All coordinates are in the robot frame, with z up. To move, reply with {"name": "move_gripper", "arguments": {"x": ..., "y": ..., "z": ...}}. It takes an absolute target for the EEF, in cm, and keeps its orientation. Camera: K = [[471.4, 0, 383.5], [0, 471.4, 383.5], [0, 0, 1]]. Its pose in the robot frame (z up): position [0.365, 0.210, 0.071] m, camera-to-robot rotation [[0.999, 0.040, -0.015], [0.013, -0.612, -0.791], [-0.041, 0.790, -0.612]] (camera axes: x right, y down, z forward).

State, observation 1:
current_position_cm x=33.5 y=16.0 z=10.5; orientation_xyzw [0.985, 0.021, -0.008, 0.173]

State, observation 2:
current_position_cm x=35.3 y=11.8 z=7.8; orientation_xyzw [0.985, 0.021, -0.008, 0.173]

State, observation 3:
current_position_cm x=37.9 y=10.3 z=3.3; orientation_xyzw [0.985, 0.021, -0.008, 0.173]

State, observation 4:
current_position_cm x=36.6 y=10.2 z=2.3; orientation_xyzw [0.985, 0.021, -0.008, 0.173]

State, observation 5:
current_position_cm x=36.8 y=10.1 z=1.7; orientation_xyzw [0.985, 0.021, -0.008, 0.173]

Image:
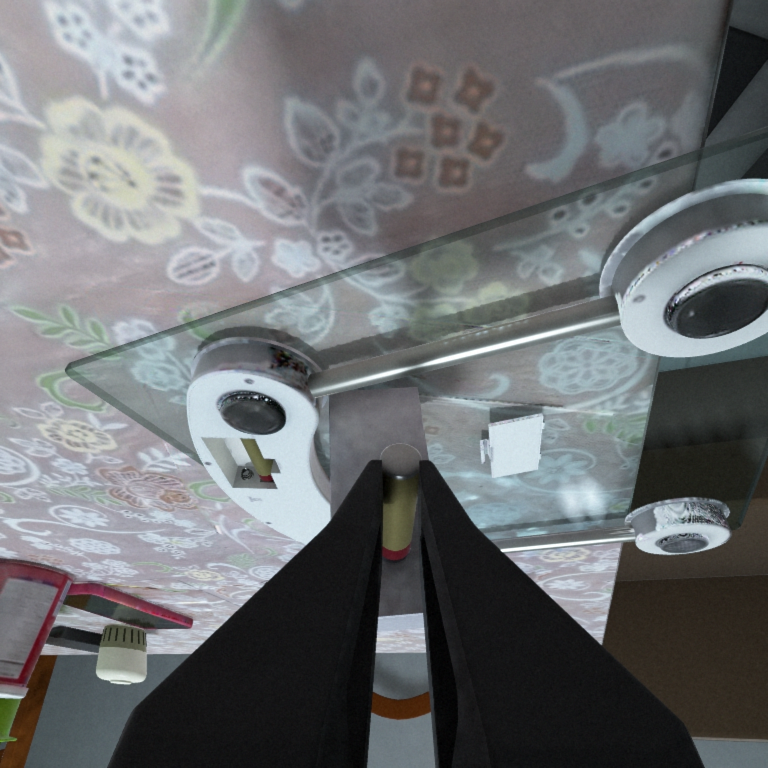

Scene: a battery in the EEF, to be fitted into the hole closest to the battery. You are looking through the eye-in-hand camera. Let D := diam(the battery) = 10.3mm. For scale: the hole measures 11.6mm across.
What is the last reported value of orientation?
[0.985, 0.021, -0.008, 0.173]

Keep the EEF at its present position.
{"name": "move_gripper", "arguments": {"x": 36.8, "y": 10.1, "z": 1.7}}

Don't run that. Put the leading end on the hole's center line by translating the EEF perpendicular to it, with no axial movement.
{"name": "move_gripper", "arguments": {"x": 36.8, "y": 10.1, "z": 1.5}}

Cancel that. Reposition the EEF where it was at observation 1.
{"name": "move_gripper", "arguments": {"x": 33.5, "y": 16.0, "z": 10.5}}
